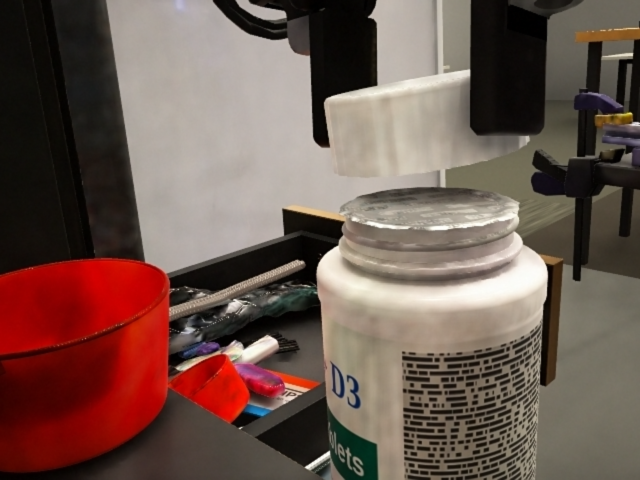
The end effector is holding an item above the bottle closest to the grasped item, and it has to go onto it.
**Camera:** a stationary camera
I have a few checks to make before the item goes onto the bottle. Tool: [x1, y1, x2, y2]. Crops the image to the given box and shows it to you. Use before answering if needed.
[290, 0, 590, 300]
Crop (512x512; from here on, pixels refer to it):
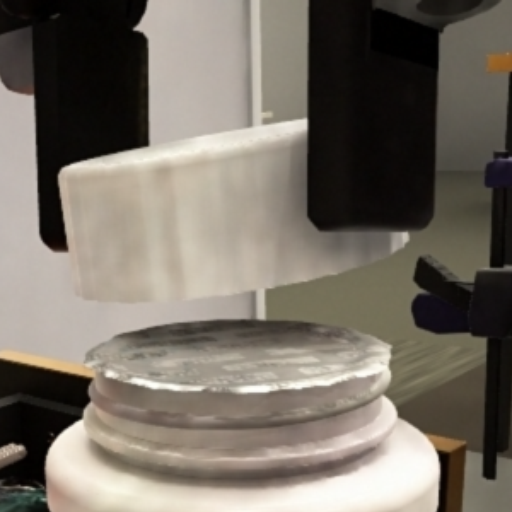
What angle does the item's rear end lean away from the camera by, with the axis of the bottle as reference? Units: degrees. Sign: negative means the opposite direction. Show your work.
If it were straight, the item would be seen about 80° from end-on
It's seen about 81° from end-on
Its rear end leans 81 - 80 = 1° farther from the camera, so its leading end points closer to the camera
=> 1
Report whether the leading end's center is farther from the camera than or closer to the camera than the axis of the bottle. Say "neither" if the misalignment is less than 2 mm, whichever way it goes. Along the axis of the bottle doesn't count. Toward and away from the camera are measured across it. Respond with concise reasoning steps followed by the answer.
Leading end at (236, 264), bottle at (236, 347)
Gap along the axis ≈ 6.4 mm
Pushed straight on, it lands at (236, 305)
Its miss has a component of 41.8 px farther from the camera
Scale that way ≈ 1.53 px/mm
Offset = 41.8 / 1.53 = 27.3 mm
=> farther
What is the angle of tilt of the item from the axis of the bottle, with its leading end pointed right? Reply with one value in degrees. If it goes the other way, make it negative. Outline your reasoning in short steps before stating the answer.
Leading end at (236, 264)
10 mm back along its center line: (227, 200)
If it were straight, that would be at (235, 199)
The difference has a component of 8.0 px left
At about 6.61 px/mm, that's 8.0 / 6.61 = 1.2 mm
Its rear end leans asin(1.2 / 10) = 7° that way, so its leading end points right
=> 7
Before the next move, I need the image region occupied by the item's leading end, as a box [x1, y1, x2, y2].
[74, 231, 408, 303]
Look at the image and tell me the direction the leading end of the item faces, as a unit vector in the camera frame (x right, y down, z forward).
[0.18, 0.95, 0.25]
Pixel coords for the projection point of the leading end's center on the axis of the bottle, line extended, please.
(235, 300)
